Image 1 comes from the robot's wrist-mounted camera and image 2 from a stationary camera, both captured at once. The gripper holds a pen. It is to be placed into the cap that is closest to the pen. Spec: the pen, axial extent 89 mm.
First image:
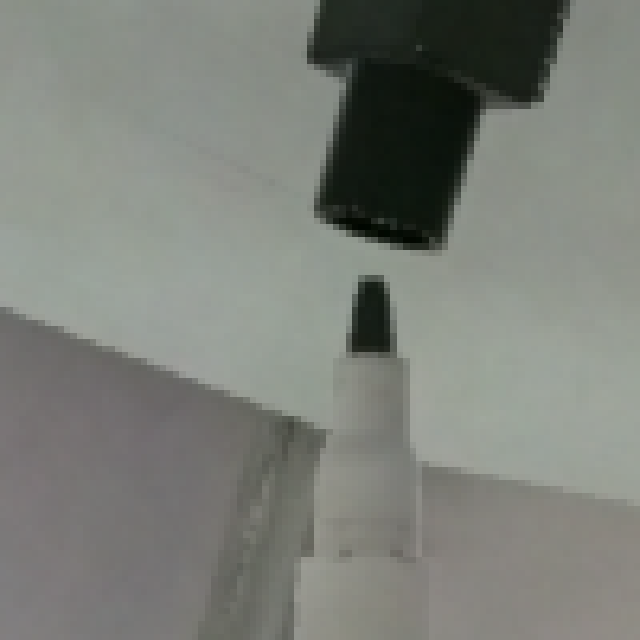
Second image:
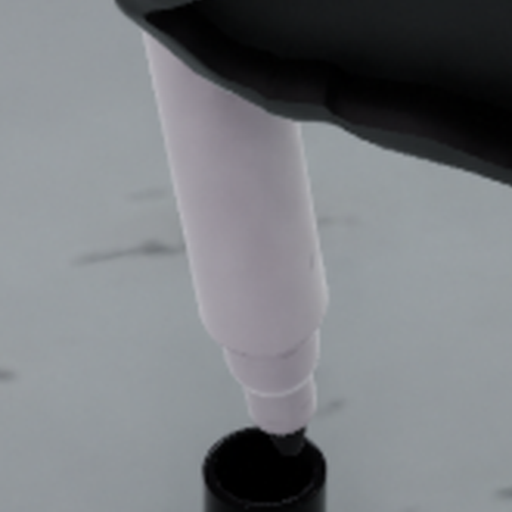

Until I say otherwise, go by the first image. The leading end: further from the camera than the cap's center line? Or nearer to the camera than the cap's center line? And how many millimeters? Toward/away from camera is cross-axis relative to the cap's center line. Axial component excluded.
nearer, 2.3 mm
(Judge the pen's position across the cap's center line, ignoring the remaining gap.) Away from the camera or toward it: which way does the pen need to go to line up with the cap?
away
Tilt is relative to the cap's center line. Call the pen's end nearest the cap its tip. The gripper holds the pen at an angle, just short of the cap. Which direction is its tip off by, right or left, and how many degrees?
Left, 14 degrees
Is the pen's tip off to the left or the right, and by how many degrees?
The left, 14°
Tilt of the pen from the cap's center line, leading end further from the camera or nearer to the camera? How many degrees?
0°
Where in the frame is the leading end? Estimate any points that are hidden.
(372, 277)
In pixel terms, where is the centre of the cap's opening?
(378, 231)
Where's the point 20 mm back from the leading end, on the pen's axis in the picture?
(367, 586)
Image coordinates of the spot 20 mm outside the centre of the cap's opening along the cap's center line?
(299, 524)
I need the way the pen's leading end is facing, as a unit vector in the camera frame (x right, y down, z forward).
[0.02, -1.00, -0.06]
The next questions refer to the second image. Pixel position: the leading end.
(290, 447)
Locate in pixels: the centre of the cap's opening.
(264, 467)
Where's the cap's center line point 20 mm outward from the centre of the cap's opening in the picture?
(264, 263)
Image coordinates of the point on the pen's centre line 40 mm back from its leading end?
(229, 117)
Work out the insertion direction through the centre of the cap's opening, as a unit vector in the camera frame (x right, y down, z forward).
[0.03, 0.68, 0.73]
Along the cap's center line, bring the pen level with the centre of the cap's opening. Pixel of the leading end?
(290, 481)
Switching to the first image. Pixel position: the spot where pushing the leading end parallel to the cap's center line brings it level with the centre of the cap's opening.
(386, 226)
